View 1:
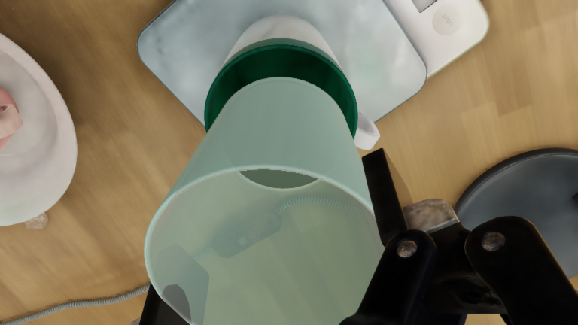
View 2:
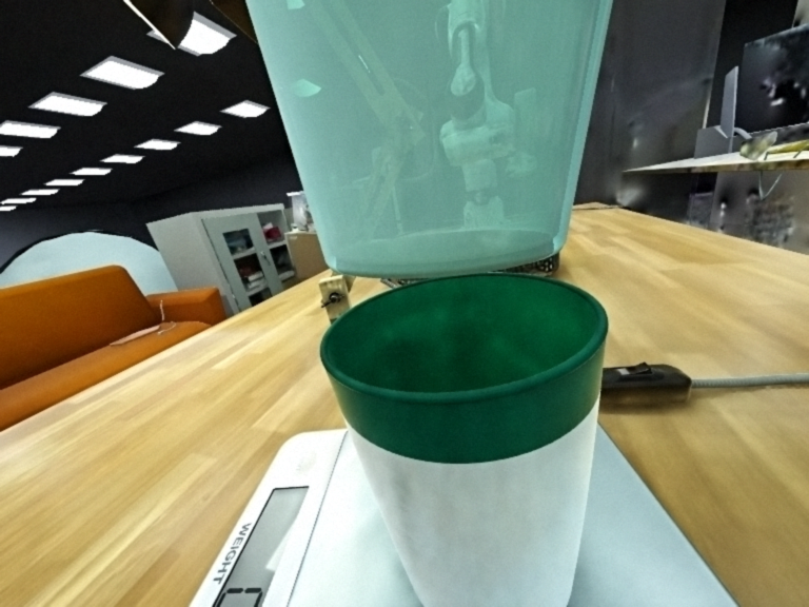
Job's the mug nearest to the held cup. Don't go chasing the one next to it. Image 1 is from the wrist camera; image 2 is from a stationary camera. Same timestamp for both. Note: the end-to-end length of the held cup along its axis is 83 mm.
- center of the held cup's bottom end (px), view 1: [282, 136]
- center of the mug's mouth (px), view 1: [281, 121]
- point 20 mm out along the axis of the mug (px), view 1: [281, 139]
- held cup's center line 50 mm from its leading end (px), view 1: [275, 205]
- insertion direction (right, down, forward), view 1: [-0.01, -0.47, 0.88]
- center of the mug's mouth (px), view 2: [448, 310]
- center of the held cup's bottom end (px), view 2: [438, 253]
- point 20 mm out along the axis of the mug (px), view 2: [438, 241]
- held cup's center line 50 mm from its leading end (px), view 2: [424, 17]
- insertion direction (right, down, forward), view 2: [0.19, 0.92, 0.34]
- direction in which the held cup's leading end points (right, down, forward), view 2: [0.10, 0.94, 0.32]
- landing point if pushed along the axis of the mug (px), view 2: [447, 310]
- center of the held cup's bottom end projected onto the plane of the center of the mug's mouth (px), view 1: [282, 121]

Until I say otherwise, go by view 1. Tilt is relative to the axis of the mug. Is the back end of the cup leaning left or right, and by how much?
Left, 3°

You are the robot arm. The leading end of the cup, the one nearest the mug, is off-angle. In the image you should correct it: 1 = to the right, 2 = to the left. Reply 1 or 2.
2

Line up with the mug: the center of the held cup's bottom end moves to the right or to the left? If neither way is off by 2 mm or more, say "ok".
ok

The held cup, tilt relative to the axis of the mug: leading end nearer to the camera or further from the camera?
nearer

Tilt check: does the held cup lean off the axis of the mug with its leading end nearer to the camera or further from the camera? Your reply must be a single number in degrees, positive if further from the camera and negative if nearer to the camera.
-5
